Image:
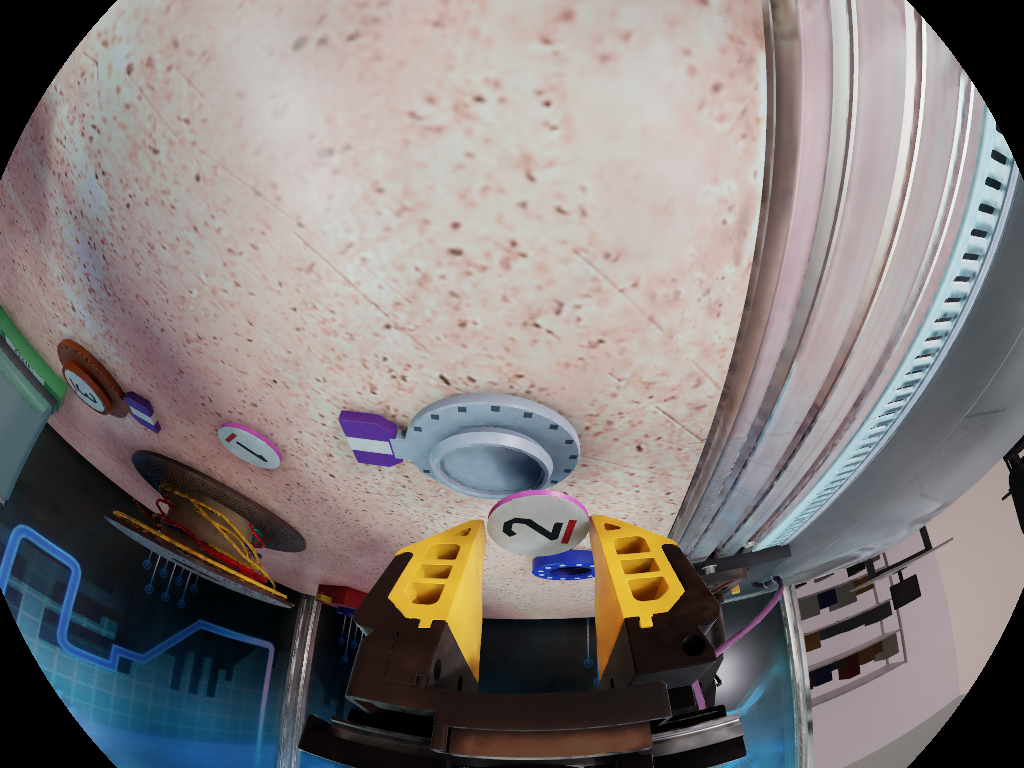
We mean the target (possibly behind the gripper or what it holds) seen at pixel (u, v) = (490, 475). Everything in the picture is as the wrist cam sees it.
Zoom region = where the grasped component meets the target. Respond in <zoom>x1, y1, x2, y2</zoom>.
<zoom>370, 320, 680, 630</zoom>
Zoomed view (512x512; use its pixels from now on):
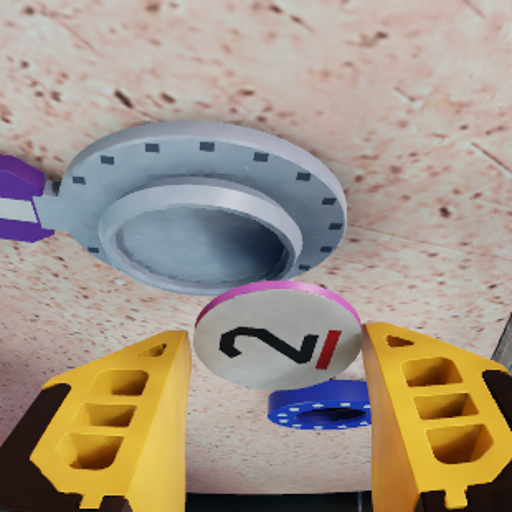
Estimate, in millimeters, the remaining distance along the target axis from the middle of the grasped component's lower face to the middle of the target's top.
16.5 mm
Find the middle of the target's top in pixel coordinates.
(198, 256)
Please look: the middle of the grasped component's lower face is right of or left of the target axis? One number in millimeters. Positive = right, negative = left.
+19.8
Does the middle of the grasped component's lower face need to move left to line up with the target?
Yes
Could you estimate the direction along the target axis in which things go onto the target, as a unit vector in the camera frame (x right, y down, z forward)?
[0.04, -0.74, 0.67]
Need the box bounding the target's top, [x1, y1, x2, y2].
[101, 202, 297, 296]
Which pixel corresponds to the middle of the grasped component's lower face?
(278, 335)
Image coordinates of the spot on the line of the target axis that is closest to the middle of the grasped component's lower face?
(193, 318)
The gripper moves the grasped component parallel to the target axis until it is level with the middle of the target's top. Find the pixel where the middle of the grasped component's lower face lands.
(278, 274)
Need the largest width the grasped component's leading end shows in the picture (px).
167 px
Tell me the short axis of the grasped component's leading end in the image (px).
101 px
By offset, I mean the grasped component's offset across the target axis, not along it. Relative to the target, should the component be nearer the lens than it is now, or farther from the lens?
Nearer
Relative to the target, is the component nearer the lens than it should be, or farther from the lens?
Farther
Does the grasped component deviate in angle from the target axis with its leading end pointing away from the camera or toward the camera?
Away
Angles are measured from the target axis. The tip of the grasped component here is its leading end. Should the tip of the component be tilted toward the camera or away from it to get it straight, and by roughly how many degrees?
Toward the camera, 16°
